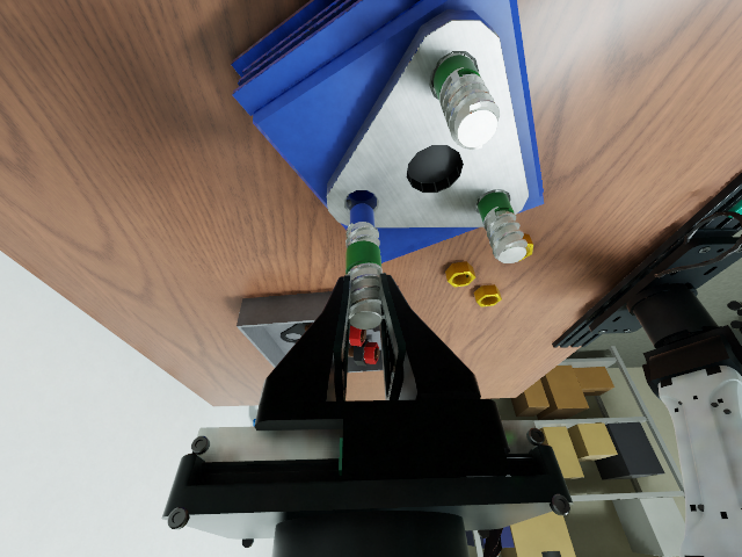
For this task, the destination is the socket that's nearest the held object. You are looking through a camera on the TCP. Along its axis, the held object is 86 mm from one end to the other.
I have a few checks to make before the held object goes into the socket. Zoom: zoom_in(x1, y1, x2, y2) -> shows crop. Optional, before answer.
zoom_in(260, 170, 400, 310)
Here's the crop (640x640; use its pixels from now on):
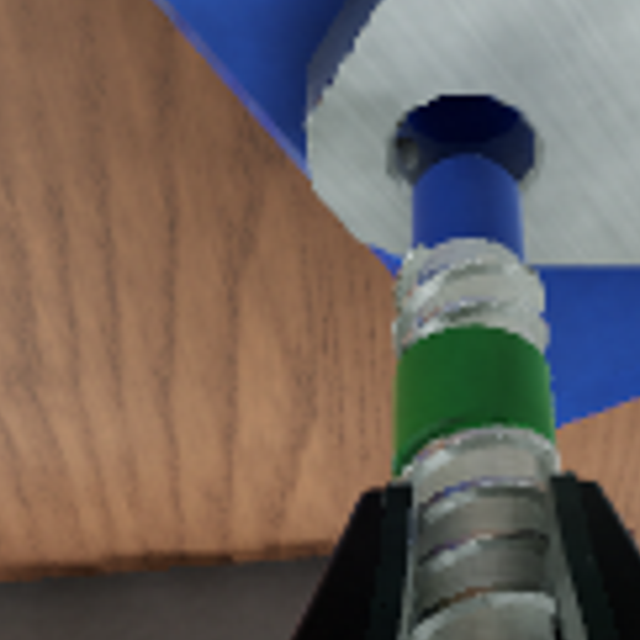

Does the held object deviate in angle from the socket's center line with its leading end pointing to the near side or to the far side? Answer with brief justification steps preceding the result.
If it were straight, the held object would be seen about 42° from end-on
It's seen about 38° from end-on
Its rear end leans 42 - 38 = 4° to the near side, so its leading end points to the far side
Answer: Far side
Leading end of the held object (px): [465, 190]
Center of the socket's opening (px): [464, 157]
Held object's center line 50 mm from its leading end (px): [474, 445]
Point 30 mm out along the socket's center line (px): [468, 304]
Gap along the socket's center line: 8.3 mm
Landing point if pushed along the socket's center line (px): [464, 151]
